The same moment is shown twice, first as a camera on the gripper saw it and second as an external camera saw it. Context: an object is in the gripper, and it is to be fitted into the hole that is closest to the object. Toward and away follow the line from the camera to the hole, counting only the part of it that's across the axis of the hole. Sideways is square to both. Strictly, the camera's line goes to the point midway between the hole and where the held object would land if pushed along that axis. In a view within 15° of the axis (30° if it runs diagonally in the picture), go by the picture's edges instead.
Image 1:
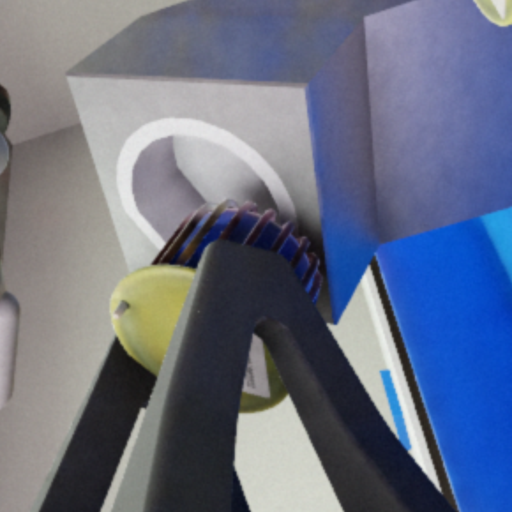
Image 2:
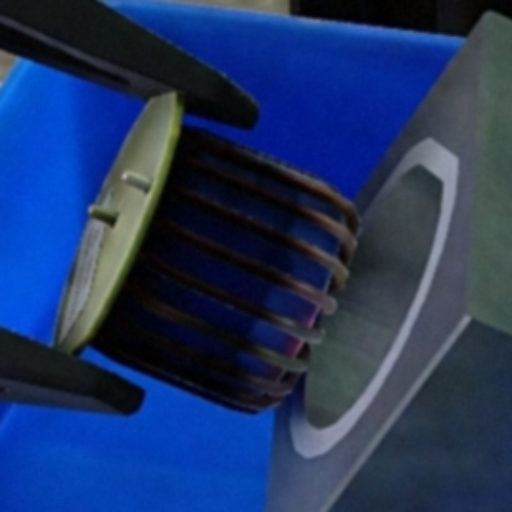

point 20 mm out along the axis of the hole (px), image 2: [219, 226]
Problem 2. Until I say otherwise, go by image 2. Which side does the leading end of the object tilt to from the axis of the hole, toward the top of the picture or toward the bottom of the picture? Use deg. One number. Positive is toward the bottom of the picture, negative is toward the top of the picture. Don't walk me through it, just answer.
-1
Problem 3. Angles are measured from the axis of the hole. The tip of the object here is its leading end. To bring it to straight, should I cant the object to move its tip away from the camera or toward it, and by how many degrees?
Tip away from the camera, 3°
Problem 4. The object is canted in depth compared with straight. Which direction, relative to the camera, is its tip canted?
Toward the camera
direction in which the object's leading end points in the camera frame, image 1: [0.40, -0.63, 0.66]
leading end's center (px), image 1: [254, 253]
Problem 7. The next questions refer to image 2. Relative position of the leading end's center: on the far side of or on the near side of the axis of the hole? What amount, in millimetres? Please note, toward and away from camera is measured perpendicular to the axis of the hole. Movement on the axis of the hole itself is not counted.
13 mm to the far side
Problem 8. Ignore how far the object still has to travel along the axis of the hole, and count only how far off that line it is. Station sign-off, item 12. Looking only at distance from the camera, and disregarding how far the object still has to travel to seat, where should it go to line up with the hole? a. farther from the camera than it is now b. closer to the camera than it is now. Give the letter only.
b
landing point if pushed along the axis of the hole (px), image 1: [258, 247]
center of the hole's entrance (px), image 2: [372, 292]
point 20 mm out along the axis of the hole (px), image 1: [153, 270]
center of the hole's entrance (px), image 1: [203, 210]
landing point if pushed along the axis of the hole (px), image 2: [331, 312]
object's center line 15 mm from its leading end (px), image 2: [201, 258]
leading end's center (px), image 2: [316, 305]
